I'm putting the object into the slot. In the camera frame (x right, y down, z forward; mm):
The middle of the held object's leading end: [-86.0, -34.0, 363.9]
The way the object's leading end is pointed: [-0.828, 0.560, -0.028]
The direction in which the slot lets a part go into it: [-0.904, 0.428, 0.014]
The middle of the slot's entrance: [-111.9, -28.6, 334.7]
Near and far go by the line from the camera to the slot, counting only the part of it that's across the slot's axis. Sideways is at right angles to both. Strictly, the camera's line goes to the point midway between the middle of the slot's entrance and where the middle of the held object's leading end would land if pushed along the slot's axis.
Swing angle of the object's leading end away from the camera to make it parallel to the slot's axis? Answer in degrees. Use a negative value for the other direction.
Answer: 4
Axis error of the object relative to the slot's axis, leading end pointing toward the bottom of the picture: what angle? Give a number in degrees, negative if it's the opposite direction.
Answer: 8
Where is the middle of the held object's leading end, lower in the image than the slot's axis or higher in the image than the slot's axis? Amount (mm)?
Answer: 12.0 mm lower
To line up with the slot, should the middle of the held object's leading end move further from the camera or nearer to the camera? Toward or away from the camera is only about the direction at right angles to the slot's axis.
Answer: nearer
